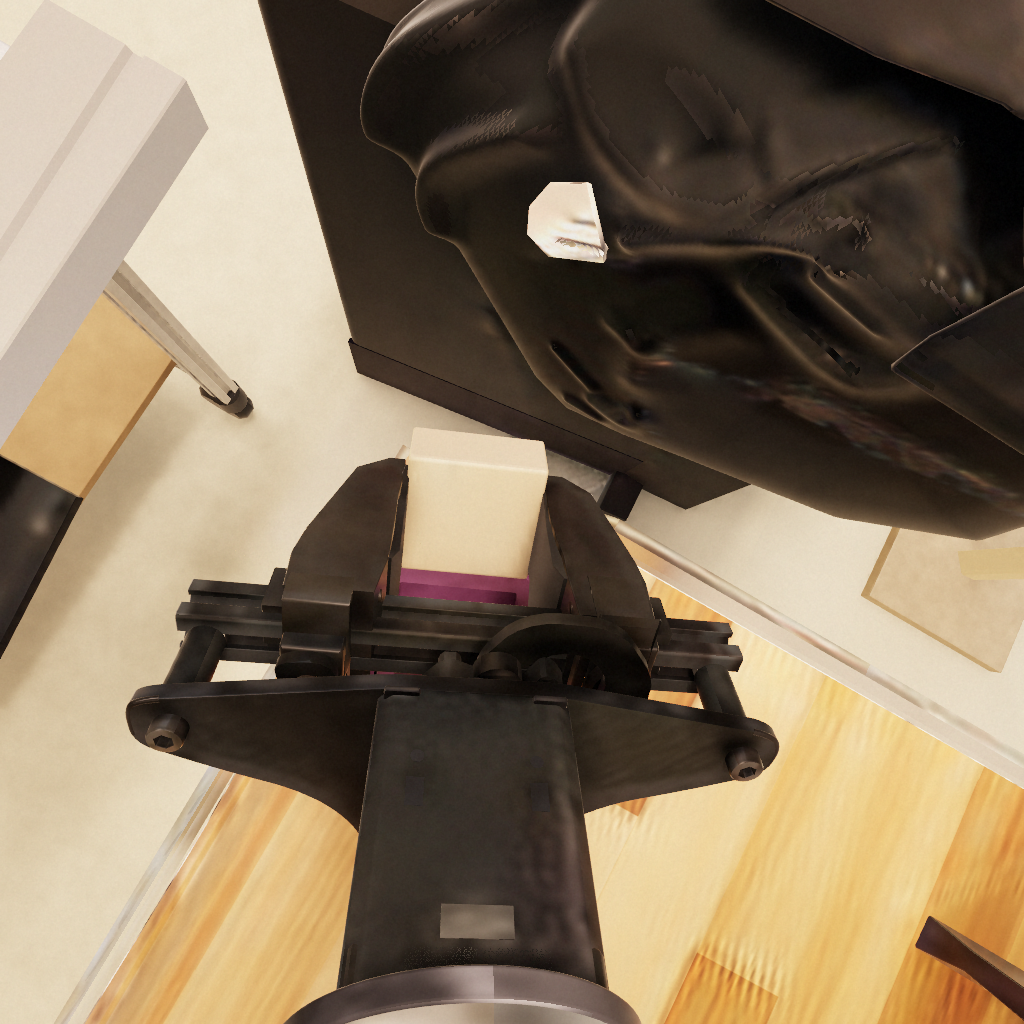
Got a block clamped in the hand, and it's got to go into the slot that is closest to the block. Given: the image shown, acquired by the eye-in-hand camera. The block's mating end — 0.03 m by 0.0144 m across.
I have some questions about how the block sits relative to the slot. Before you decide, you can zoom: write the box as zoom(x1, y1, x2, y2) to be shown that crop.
zoom(280, 390, 620, 730)
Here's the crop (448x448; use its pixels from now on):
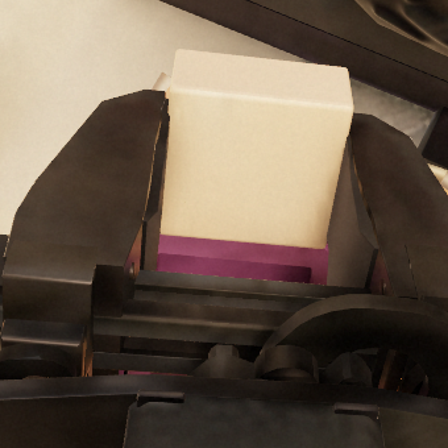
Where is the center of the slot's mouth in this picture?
(235, 282)
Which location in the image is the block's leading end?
(243, 220)
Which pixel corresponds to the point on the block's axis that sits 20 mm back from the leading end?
(255, 129)
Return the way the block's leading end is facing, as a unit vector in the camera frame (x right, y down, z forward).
[-0.15, 0.82, 0.55]
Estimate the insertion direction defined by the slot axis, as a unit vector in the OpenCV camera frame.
[-0.15, 0.87, 0.46]
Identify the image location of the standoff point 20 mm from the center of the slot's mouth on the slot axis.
(248, 192)
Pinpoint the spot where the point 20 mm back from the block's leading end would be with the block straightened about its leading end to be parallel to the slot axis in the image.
(257, 123)
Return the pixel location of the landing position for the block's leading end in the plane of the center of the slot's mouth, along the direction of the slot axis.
(234, 281)
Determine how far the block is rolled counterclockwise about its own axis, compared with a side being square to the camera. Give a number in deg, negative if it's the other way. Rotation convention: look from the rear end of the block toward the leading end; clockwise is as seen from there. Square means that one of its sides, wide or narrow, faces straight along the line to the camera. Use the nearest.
4
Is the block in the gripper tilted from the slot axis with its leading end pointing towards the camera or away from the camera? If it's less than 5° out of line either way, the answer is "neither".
Away
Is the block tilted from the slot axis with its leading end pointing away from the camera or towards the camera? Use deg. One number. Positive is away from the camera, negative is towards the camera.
6
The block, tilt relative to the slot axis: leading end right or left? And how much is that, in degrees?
0°
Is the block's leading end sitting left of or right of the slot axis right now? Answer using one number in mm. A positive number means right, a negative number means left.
0
